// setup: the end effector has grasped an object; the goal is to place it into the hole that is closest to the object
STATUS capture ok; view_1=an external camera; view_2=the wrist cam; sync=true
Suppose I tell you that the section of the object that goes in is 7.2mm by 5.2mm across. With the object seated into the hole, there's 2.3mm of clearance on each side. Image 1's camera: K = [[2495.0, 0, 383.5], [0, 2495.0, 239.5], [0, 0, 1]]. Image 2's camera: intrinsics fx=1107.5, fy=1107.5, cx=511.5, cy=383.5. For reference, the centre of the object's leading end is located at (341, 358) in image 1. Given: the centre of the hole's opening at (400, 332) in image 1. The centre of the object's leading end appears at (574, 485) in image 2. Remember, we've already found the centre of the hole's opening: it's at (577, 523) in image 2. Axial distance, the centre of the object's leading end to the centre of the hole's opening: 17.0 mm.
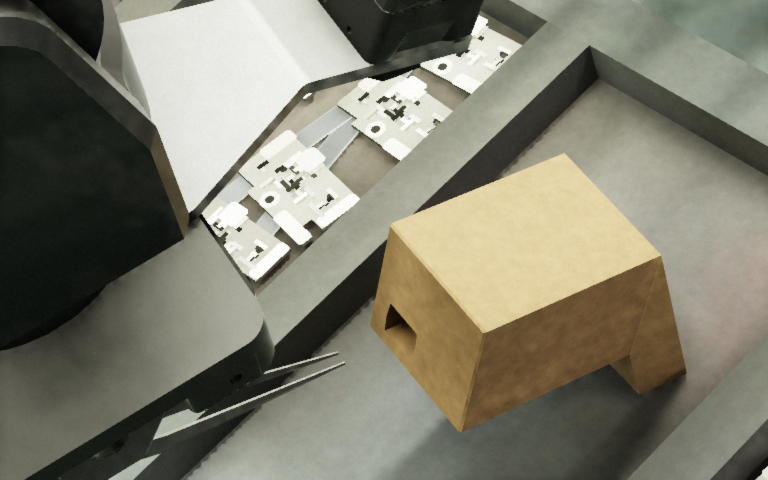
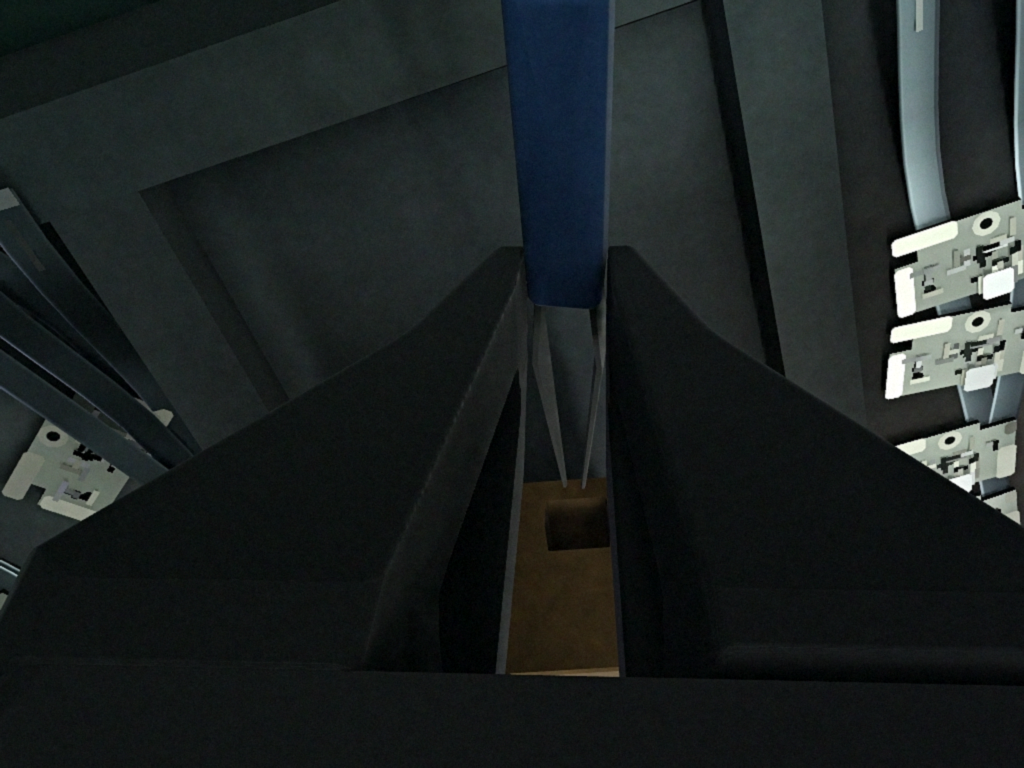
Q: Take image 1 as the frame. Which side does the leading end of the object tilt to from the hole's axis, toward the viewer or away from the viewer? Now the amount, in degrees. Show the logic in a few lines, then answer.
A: If it were straight, the object would be seen about 64° from end-on
It's seen about 63° from end-on
Its rear end leans 64 - 63 = 1° toward the viewer, so its leading end points away from the viewer
=> away, 1°
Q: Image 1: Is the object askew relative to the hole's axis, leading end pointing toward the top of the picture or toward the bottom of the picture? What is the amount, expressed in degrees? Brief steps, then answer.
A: Leading end at (341, 358)
30 mm back along its center line: (230, 399)
If it were straight, that would be at (232, 405)
The difference has a component of 5.6 px toward the top of the picture
At about 4.43 px/mm, that's 5.6 / 4.43 = 1.3 mm
Its rear end leans asin(1.3 / 30) = 2° that way, so its leading end points toward the bottom of the picture
=> down, 2°
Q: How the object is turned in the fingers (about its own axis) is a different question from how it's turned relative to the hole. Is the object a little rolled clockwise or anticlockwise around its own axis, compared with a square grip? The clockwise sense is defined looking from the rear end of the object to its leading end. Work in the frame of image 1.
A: clockwise
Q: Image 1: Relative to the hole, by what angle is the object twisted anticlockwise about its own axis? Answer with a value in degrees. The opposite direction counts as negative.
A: -9
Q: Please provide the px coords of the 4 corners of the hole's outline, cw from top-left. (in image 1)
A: (389, 302), (417, 335), (411, 362), (383, 329)
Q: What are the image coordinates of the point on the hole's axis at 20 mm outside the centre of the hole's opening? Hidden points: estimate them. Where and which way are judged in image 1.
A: (330, 362)
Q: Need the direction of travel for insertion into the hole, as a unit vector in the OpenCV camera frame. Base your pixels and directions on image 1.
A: [0.82, -0.33, 0.47]
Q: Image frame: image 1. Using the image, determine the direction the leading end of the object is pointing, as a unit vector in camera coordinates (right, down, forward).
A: [0.82, -0.29, 0.49]
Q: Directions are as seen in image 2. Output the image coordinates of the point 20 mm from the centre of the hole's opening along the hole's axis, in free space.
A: (573, 477)
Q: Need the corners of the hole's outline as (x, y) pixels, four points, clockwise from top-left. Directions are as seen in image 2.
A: (543, 500), (607, 496), (612, 546), (546, 551)
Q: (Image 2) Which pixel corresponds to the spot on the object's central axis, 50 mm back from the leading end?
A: (570, 339)
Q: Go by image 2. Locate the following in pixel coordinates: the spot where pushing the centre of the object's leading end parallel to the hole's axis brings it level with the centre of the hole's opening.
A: (577, 523)
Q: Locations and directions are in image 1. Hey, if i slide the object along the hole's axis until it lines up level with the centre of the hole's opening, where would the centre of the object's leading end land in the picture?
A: (400, 332)
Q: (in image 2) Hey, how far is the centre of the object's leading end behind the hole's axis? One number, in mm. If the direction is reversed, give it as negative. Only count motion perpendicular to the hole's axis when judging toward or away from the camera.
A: 0.0
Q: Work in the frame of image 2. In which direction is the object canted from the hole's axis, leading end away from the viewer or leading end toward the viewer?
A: away
